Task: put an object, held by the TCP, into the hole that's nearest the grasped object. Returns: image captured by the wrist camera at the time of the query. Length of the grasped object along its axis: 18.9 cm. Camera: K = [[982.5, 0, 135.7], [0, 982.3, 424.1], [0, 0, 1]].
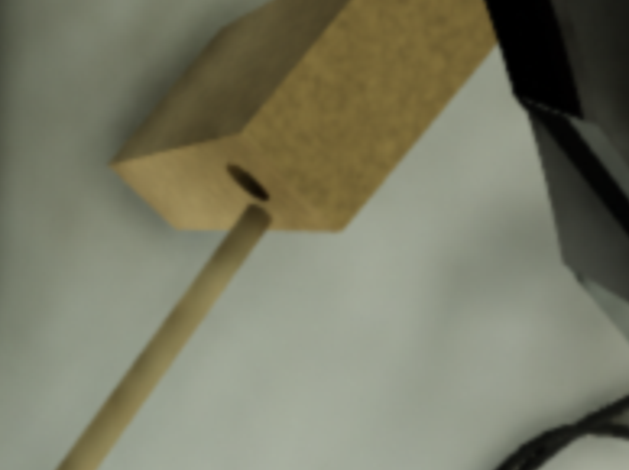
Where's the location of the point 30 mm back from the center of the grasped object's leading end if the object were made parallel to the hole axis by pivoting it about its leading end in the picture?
(127, 374)
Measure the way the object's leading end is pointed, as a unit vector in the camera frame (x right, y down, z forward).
[0.57, -0.80, 0.19]
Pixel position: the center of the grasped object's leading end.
(259, 214)
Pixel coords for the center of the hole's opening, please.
(247, 182)
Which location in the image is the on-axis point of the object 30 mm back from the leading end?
(141, 378)
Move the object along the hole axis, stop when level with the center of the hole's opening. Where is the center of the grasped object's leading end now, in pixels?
(273, 197)
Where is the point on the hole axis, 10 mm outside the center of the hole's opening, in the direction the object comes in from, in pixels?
(204, 234)
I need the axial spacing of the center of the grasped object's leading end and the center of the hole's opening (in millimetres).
3.1 mm
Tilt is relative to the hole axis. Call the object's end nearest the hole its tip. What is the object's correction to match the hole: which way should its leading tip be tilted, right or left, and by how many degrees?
Right, 3 degrees
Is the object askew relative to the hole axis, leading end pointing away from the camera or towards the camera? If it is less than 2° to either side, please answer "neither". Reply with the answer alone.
away
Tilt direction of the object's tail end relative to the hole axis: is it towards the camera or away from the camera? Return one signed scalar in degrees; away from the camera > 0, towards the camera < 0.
-10
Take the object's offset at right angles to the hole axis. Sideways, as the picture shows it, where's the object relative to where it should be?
Too far right
